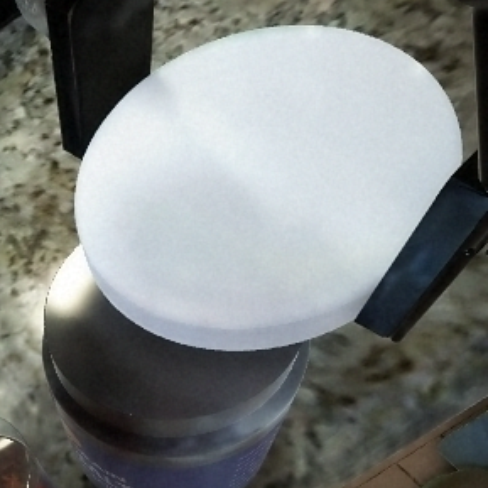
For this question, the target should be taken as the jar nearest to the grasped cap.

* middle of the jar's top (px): (166, 303)
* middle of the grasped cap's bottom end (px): (241, 201)
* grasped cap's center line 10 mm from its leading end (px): (244, 172)
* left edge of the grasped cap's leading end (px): (81, 212)
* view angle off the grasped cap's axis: 32°
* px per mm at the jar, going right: 4.6
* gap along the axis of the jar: 17.6 mm
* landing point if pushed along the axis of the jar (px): (233, 253)
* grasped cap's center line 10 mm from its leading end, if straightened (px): (247, 165)
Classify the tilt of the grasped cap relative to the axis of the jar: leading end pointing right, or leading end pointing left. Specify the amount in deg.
2° right
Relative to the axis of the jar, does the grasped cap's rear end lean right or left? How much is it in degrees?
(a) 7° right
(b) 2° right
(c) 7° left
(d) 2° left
d
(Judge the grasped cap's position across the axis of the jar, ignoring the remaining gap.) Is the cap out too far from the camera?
Yes
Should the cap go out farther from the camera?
No
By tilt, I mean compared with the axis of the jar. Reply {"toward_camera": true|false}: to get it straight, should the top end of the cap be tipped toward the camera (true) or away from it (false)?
{"toward_camera": false}
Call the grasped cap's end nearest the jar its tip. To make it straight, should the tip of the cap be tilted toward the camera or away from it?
The tip should be tilted 9° toward the camera.
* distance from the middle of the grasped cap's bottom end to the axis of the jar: 19.3 mm
